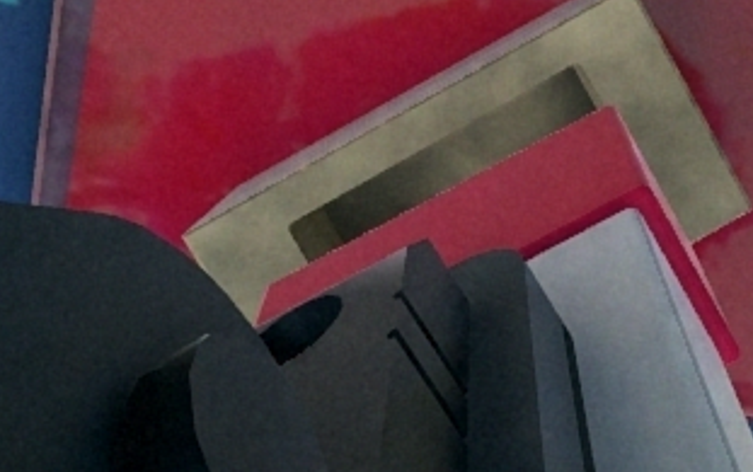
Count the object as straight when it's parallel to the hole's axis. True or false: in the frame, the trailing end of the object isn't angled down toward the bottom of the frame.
False
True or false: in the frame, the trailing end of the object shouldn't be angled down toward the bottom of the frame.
True
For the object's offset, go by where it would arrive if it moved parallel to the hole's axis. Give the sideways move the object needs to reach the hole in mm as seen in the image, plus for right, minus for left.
-0.7 mm
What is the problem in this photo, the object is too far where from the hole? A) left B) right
B
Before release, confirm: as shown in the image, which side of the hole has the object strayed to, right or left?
Right
